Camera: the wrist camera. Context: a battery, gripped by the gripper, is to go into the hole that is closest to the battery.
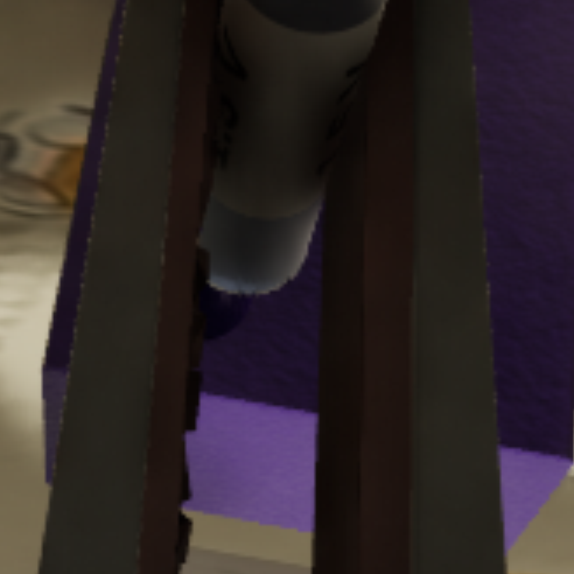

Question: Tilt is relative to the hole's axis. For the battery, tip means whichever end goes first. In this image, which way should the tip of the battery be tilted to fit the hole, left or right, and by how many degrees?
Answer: Right, 2 degrees
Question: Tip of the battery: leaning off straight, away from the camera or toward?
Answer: Toward
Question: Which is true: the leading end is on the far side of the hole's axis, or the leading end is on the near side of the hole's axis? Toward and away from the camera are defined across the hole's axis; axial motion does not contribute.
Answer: Near side
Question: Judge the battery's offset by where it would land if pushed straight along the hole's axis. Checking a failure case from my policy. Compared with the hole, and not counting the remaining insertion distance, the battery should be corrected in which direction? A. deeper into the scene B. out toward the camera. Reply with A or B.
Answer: A
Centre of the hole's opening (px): [195, 285]
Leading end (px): [240, 243]
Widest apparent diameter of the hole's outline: 117 px
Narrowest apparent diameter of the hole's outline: 109 px
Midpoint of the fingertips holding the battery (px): [282, 25]
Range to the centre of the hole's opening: 19.2 cm
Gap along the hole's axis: 30 mm
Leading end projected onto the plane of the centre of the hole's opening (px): [216, 369]
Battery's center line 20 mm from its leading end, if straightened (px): [261, 135]
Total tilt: 5 degrees
